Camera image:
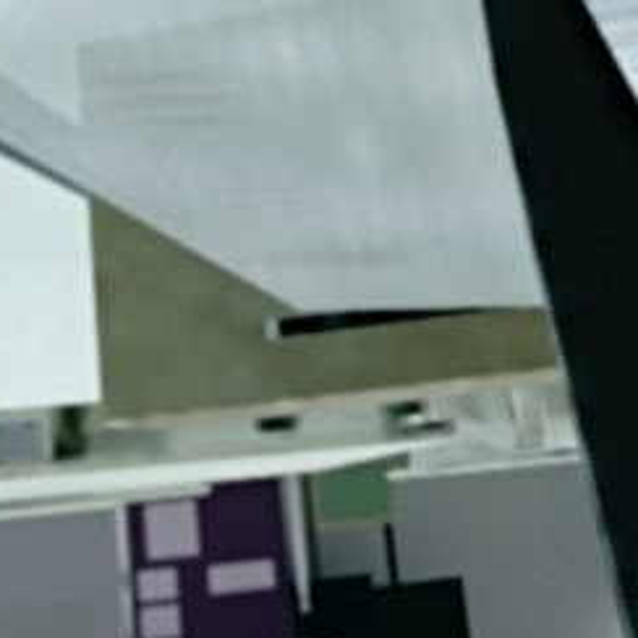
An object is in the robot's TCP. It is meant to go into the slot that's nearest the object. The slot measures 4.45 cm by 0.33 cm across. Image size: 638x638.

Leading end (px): (424, 301)
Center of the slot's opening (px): (402, 312)
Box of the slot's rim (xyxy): [276, 285, 533, 337]
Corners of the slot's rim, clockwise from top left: (276, 319), (530, 285), (533, 304), (278, 337)
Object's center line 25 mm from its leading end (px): (404, 281)
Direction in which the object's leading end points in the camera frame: [0.23, 0.25, 0.94]
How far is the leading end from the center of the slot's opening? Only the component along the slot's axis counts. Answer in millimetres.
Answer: Unclear from nearly end-on: probably 0 to 21 mm. A look from the side would help.
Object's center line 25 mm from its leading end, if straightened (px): (401, 282)
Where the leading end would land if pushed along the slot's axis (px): (426, 303)
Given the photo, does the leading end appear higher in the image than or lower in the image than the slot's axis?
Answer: Higher
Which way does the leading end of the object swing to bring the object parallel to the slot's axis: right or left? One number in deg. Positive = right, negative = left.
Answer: 1
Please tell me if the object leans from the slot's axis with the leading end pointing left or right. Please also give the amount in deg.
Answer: 1° left
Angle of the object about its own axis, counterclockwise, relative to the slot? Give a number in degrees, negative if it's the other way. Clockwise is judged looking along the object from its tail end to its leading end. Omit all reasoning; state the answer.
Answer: -6
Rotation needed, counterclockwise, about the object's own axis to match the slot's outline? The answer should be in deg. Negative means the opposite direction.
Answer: 6
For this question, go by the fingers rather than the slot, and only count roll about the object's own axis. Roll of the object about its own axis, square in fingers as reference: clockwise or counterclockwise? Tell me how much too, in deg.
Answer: 7° clockwise
